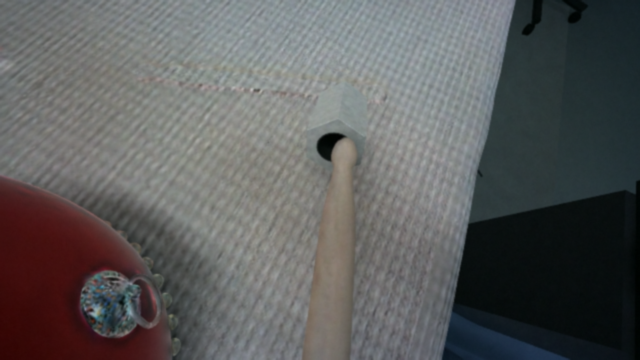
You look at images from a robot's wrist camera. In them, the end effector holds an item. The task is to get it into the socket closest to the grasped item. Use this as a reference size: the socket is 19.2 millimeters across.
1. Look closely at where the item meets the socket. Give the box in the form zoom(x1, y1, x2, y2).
zoom(270, 80, 420, 230)
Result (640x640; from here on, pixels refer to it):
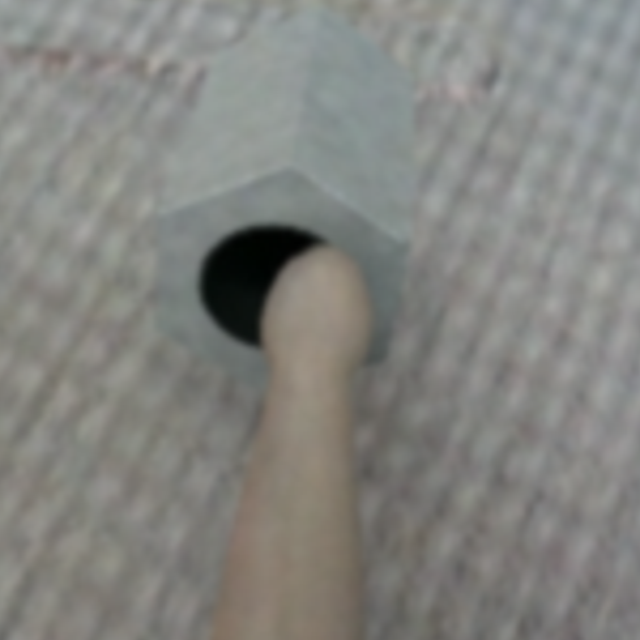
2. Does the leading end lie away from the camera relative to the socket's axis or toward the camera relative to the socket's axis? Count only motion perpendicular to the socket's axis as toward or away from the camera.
toward
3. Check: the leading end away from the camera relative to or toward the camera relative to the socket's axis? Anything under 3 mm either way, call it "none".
toward
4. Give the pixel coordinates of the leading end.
(325, 257)
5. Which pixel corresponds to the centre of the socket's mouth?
(276, 291)
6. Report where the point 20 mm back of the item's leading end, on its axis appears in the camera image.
(312, 385)
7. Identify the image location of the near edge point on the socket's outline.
(284, 228)
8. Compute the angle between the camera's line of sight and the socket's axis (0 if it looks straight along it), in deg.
36 degrees
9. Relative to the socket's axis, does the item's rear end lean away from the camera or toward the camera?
away
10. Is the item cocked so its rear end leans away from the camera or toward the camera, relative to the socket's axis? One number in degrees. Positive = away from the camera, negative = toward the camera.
14
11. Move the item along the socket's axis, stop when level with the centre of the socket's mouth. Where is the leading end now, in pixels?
(325, 254)
